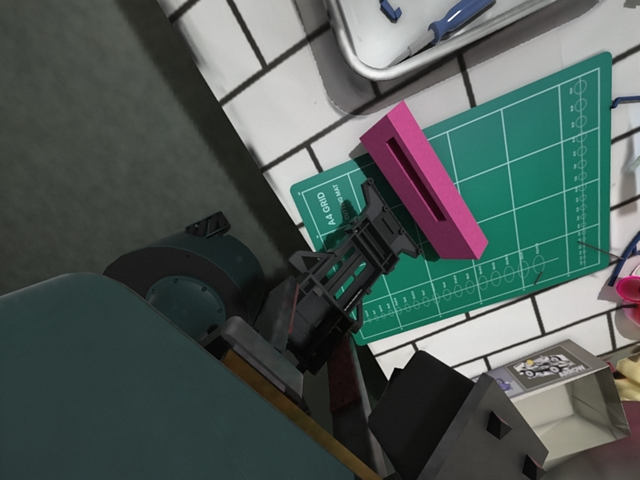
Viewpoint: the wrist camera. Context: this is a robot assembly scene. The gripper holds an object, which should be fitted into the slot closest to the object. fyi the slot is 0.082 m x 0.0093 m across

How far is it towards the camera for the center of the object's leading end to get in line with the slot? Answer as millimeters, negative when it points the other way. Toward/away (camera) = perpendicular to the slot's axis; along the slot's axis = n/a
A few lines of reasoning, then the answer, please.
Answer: Leading end at [396, 216], slot at [417, 182]
Gap along the axis ≈ 27.5 mm
Pushed straight in, it lands at [412, 196]
Its miss has a component of 13.5 px away from the camera
Scale that way ≈ 0.96 px/mm
Offset = 13.5 / 0.96 = 14.1 mm
So: 14.1
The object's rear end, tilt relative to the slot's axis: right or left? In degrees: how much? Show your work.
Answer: Leading end at [396, 216]
50 mm back along its center line: [359, 258]
If it were straight, that would be at [360, 259]
The difference has a component of 1.4 px left
At about 1.39 px/mm, that's 1.4 / 1.39 = 1.0 mm
Its rear end leans asin(1.0 / 50) = 1° that way, so its leading end points right
So: left, 1°
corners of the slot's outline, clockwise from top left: [384, 142], [393, 136], [447, 220], [436, 222]
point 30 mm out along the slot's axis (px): [397, 205]
